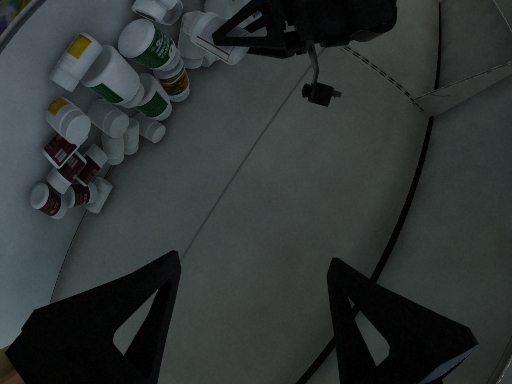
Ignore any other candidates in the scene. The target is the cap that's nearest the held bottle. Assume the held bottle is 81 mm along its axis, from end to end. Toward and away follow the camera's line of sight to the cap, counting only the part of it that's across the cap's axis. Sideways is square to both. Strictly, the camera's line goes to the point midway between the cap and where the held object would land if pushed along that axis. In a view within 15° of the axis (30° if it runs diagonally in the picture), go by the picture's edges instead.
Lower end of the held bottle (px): (191, 21)
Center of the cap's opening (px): (172, 12)
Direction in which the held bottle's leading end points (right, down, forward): [-0.81, -0.57, -0.16]
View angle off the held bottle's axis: 61°
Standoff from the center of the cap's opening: 0.035 m
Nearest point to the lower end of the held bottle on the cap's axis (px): (192, 18)
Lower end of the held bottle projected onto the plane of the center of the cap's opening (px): (172, 15)
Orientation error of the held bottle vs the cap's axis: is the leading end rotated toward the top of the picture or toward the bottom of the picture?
Up
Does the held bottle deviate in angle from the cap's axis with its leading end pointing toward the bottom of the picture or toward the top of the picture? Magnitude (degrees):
Up, 7°
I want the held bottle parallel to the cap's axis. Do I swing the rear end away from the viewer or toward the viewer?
Toward
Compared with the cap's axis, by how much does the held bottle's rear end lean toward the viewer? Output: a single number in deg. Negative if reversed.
-6
